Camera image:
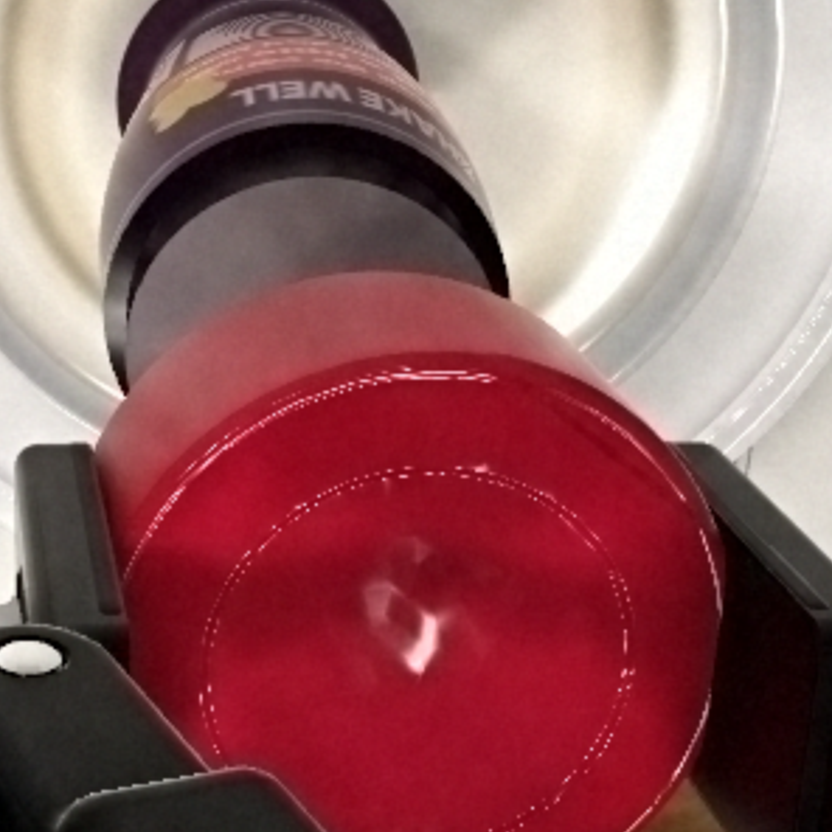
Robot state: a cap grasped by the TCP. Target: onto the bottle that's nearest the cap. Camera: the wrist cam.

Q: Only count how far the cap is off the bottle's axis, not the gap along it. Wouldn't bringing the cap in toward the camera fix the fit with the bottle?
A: No

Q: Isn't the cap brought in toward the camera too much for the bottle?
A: Yes

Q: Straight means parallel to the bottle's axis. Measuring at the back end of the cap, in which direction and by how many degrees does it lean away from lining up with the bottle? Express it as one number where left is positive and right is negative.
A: -7°

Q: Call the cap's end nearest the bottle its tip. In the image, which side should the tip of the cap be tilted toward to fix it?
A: Right

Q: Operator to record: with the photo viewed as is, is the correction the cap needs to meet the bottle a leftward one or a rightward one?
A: Leftward
